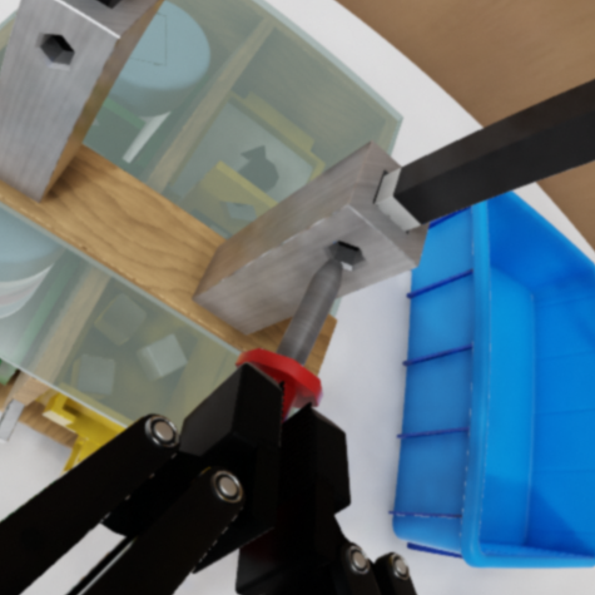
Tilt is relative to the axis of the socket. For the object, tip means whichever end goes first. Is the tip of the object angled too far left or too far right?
Too far right
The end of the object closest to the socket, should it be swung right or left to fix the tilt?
It should be swung left.
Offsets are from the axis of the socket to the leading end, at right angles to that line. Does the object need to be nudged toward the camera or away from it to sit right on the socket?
Toward it
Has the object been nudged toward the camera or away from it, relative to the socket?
Away from it
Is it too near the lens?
No
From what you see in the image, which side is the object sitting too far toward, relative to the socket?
The left
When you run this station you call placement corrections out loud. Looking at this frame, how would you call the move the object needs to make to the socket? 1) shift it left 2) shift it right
2
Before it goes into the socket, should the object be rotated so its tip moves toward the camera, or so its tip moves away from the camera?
It should be rotated so its tip moves away from the camera.
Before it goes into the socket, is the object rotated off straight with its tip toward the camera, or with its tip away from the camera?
It's rotated with its tip toward the camera.
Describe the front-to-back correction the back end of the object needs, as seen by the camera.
Leaning toward the camera
